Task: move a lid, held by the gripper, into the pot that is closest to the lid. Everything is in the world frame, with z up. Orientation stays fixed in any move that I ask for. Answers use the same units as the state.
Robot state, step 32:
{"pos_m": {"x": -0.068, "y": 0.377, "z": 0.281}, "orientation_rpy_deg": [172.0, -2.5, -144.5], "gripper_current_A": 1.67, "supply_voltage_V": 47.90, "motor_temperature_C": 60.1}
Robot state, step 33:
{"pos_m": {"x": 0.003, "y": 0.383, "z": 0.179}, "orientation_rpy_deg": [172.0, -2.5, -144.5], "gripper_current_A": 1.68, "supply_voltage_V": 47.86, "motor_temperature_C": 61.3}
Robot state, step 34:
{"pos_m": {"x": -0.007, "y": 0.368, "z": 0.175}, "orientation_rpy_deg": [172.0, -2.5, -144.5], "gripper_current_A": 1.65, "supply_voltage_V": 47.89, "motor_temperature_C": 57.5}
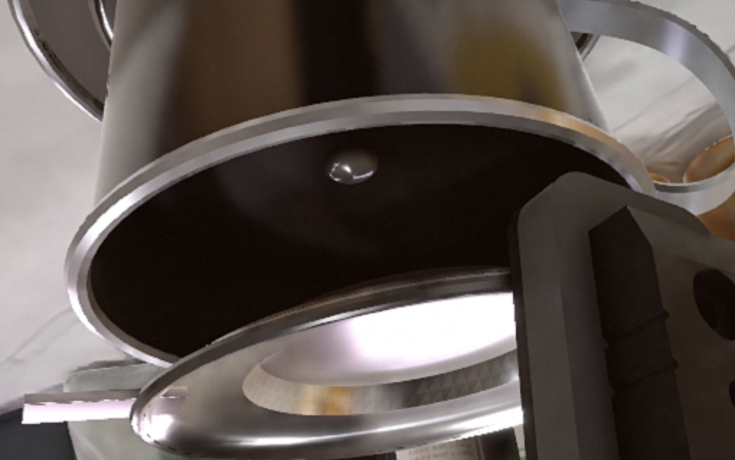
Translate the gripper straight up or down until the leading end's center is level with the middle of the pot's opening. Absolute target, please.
{"x": -0.007, "y": 0.368, "z": 0.172}
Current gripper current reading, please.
1.65 A
